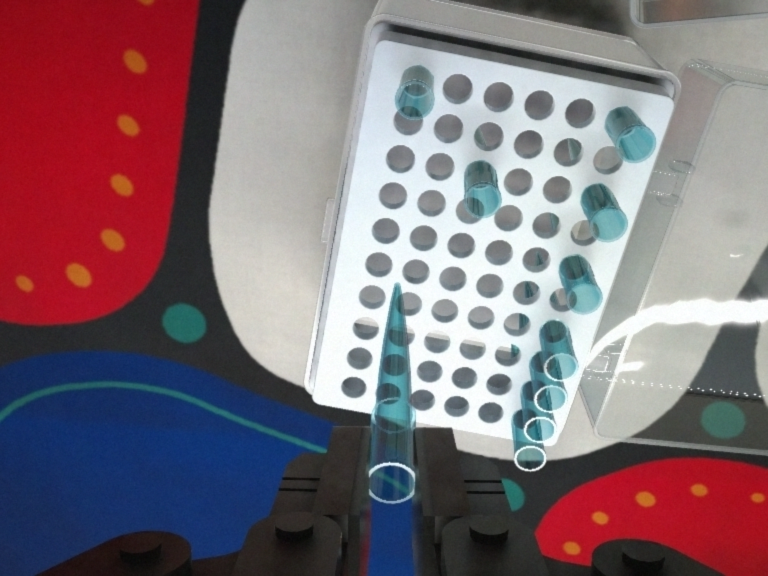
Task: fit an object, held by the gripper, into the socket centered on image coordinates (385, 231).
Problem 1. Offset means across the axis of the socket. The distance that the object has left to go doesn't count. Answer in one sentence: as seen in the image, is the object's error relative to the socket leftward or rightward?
Its error is rightward.
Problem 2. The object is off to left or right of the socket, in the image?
Right
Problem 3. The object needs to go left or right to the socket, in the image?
Left
